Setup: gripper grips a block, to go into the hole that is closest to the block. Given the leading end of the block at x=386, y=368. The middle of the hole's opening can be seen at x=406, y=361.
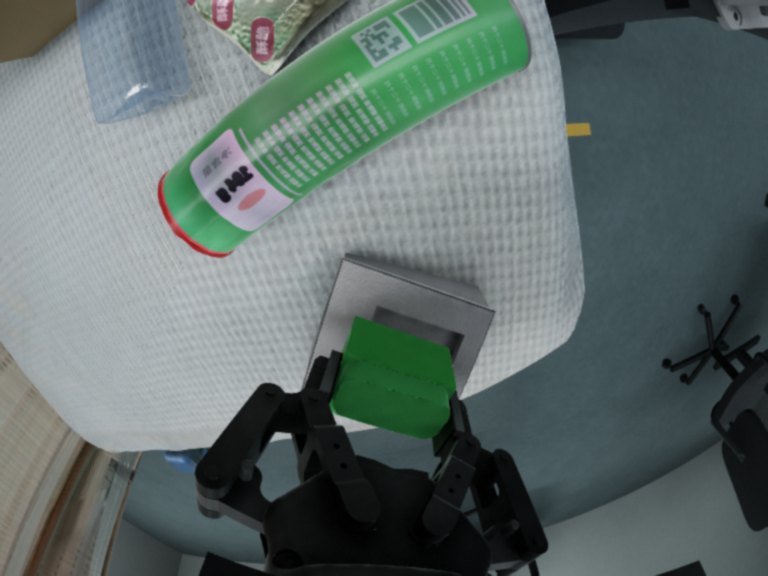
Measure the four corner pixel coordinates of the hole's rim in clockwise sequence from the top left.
x=376, y=305, x=464, y=335, x=432, y=411, x=348, y=385
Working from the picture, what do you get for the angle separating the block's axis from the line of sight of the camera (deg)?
37
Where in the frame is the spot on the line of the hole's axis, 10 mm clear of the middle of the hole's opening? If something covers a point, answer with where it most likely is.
x=406, y=366
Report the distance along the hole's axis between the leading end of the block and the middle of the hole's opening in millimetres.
14 mm
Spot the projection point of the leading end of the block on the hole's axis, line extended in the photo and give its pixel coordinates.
x=406, y=368
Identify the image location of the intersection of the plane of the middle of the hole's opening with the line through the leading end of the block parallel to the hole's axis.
x=386, y=361
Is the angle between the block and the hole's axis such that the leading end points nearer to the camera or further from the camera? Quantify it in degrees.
16° nearer
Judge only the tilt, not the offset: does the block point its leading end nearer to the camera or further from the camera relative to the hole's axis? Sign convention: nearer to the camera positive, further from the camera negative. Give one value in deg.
16
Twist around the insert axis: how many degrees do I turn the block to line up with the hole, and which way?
2°, counterclockwise
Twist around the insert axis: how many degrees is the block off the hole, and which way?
2°, clockwise
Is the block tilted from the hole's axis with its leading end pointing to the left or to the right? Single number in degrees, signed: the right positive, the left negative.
2
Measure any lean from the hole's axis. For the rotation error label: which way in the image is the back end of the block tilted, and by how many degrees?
Left, 2°
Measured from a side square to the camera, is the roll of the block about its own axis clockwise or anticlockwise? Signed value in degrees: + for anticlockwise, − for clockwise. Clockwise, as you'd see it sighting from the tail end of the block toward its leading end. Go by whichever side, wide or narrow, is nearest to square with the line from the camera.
-17
